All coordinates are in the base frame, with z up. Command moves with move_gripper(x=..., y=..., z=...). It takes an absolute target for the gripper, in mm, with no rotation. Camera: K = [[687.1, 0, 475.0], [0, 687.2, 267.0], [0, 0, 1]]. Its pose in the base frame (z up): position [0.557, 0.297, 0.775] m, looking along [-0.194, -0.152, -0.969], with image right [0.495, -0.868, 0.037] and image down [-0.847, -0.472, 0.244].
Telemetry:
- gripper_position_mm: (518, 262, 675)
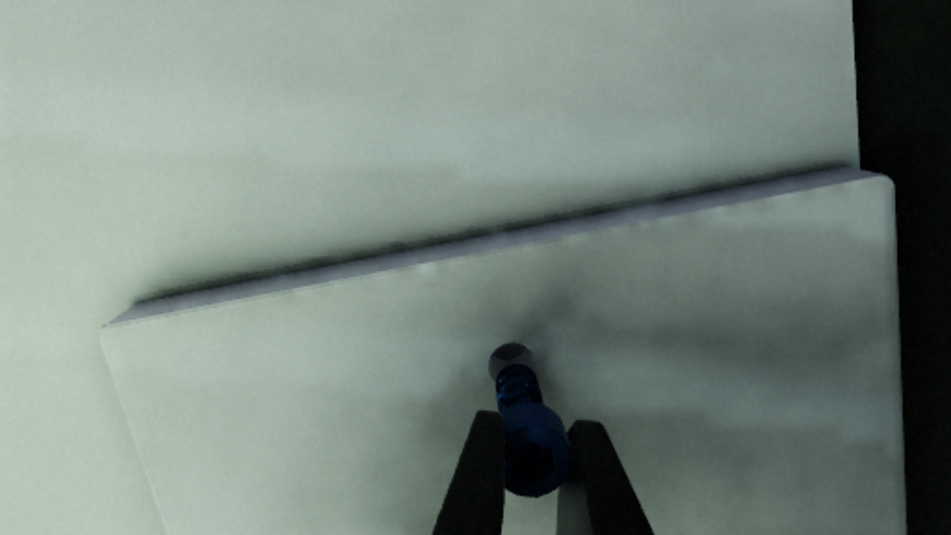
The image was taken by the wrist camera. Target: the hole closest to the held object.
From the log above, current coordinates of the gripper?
(518, 262, 675)

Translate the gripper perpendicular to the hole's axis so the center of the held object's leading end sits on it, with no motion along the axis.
move_gripper(x=521, y=264, z=675)
